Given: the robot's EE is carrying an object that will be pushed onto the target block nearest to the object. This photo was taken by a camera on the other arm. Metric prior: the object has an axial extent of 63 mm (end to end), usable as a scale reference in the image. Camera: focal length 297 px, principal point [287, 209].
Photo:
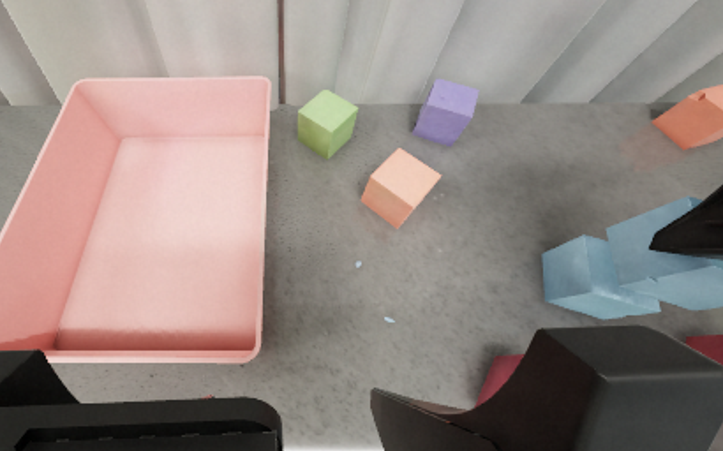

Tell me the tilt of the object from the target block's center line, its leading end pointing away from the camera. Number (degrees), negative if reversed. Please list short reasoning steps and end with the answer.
Leading end at [646, 267]
20 mm back along its center line: [673, 260]
If it were straight, that would be at [671, 260]
The difference has a component of 1.8 px further from the camera
At about 1.04 px/mm, that's 1.8 / 1.04 = 1.7 mm
Its rear end leans asin(1.7 / 20) = 5° that way, so its leading end points nearer to the camera
=> -5
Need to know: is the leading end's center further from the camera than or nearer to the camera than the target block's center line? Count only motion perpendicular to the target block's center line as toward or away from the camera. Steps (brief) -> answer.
Leading end at [646, 267], target block at [620, 270]
Gap along the axis ≈ 32.2 mm
Pushed straight on, it lands at [612, 276]
Its miss has a component of 10.9 px nearer to the camera
Scale that way ≈ 0.89 px/mm
Offset = 10.9 / 0.89 = 12.2 mm
=> Nearer
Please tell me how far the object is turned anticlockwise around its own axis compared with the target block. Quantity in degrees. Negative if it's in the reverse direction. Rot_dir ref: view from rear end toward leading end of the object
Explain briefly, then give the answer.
Across its leading end, its midline runs from [638, 238] to [654, 298]
Matched to the target block, that would run from [638, 238] to [654, 299]
So it's rolled about 0°
=> 0
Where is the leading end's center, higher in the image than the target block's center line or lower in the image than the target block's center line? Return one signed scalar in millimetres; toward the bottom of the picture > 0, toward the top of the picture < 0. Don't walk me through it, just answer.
2.9
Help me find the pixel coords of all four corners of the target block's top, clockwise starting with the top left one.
[583, 234], [647, 250], [662, 312], [591, 292]
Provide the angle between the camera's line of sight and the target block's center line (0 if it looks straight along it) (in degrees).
49°
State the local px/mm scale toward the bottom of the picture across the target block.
1.2
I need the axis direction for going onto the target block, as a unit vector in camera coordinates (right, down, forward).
[0.02, 0.47, 0.88]
